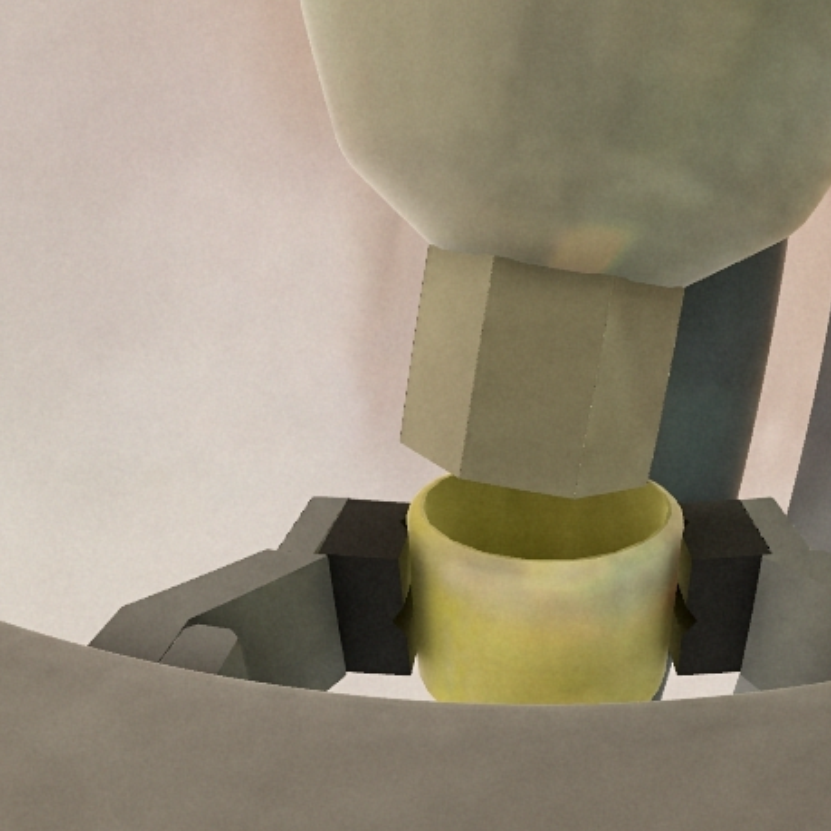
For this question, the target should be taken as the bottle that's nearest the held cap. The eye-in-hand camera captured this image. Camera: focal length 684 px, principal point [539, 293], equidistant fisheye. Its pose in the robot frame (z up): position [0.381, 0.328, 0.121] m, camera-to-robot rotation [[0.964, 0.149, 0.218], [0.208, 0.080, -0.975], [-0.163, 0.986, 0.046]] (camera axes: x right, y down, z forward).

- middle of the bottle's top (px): [526, 452]
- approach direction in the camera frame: [0.16, -0.99, -0.05]
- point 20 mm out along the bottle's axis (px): [499, 606]
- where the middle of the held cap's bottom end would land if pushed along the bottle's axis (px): [555, 444]
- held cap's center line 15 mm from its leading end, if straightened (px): [526, 606]

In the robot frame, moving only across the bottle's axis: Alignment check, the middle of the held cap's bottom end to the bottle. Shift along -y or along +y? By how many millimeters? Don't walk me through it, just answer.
+y, 4.6 mm

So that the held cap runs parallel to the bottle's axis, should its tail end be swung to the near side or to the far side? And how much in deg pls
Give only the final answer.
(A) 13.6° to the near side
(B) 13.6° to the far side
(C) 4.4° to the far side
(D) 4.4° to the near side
D

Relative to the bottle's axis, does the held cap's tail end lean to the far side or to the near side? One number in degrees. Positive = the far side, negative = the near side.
4.4

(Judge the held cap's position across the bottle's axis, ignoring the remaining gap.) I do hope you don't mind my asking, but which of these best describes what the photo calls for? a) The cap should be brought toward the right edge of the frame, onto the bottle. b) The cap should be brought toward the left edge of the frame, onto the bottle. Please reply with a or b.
b

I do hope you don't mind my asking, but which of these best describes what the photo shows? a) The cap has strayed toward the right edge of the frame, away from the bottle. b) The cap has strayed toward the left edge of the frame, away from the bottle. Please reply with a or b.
a

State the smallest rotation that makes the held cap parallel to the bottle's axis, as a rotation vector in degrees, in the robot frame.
[-2, -9, 0]

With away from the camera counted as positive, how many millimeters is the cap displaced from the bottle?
5.6 mm

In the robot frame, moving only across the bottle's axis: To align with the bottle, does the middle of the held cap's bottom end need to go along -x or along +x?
-x
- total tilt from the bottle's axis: 9.3°
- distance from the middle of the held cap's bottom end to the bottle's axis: 6.4 mm
